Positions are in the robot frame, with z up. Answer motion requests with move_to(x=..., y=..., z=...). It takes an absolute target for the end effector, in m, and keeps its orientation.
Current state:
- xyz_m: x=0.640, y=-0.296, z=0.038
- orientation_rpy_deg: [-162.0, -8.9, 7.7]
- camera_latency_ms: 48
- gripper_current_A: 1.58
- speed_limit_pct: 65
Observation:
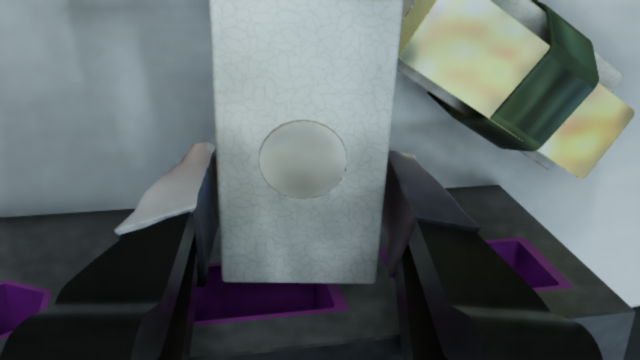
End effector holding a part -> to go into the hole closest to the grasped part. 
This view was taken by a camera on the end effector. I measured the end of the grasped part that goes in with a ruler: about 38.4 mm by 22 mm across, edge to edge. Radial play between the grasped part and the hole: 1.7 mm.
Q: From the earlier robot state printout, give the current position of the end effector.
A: x=0.640, y=-0.296, z=0.038
